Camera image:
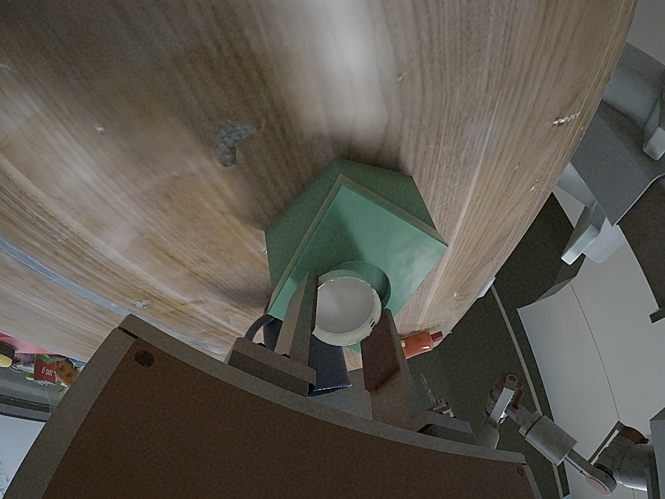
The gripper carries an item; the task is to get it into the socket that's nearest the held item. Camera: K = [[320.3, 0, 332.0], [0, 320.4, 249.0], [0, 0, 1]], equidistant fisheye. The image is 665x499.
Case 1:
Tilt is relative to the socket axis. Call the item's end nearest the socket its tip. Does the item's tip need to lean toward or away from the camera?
It needs to lean toward the camera.
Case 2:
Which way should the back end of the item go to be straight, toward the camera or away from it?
Away from the camera, by 10°.
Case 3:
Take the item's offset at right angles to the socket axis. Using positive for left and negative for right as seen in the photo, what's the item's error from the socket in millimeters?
+8.6 mm
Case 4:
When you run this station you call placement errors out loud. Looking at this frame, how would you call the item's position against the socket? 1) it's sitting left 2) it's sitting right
1
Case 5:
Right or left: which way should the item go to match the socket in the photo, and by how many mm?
Right, 8.6 mm
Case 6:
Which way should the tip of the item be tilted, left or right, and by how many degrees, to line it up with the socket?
Right, 7 degrees
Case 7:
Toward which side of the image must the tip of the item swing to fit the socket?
Right
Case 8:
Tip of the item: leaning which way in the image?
Left
